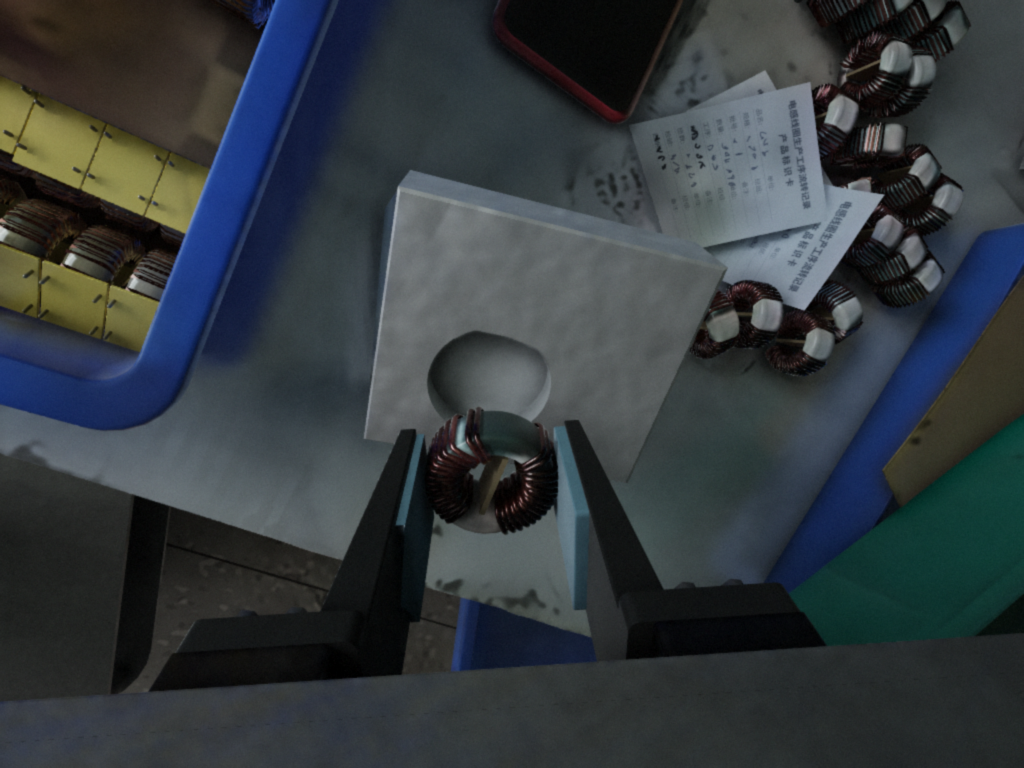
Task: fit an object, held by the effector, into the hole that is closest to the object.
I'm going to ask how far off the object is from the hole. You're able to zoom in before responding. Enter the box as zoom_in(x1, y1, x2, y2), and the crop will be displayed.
zoom_in(350, 260, 650, 560)
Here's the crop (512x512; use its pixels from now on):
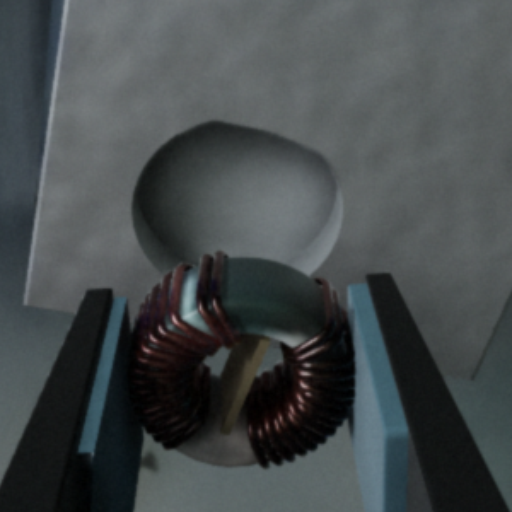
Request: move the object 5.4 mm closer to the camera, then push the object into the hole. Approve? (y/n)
Yes. It's already straight, so go ahead.
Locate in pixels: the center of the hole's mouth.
(237, 214)
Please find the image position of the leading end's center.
(241, 328)
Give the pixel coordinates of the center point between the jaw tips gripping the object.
(243, 362)
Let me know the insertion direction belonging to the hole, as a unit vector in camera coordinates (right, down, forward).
[-0.05, -0.51, 0.86]
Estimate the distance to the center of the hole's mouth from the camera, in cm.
17.6 cm
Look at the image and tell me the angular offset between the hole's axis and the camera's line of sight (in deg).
31°
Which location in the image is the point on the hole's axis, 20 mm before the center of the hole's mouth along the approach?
(239, 272)
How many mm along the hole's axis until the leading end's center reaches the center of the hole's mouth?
29.1 mm
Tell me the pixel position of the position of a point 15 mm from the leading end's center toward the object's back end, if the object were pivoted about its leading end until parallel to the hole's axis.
(243, 387)
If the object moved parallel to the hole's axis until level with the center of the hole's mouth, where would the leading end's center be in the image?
(239, 238)
